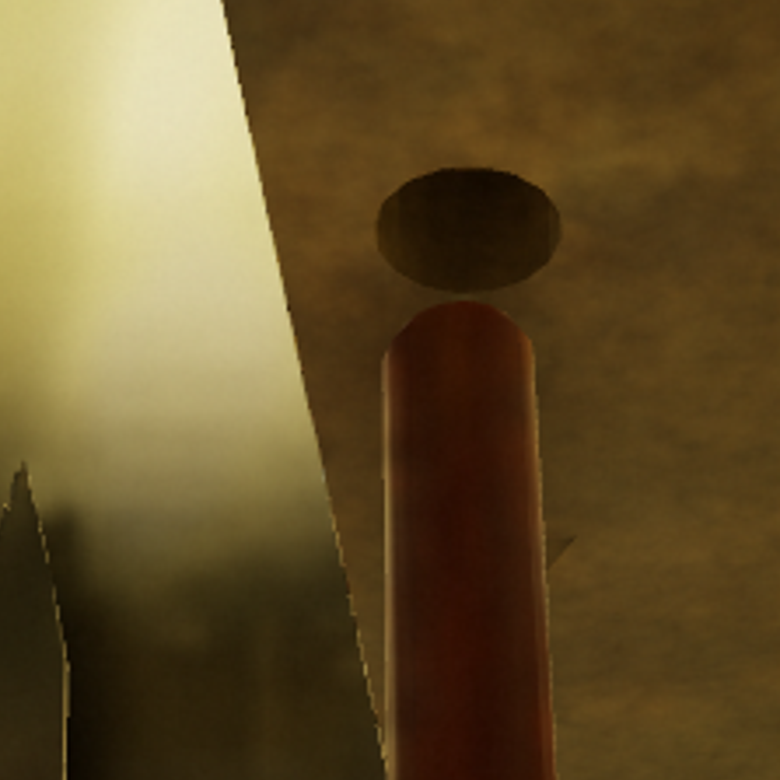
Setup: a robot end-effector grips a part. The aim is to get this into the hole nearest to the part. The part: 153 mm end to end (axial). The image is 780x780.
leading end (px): (458, 333)
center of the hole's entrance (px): (468, 231)

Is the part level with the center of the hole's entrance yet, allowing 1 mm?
no
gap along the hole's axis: 12.2 mm
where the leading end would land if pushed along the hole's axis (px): (463, 182)
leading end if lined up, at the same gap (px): (464, 381)

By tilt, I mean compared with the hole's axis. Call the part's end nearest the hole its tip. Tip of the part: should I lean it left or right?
Right.

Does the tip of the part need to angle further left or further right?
Further right

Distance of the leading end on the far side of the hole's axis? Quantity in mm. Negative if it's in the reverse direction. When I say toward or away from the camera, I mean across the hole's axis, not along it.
-4.7

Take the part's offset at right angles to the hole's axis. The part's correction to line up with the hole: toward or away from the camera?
Away

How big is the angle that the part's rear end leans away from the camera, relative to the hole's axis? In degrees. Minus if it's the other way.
+7

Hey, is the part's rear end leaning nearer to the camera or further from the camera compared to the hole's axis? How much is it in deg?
further, 7°

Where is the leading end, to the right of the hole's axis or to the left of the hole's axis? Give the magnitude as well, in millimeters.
left, 0.4 mm
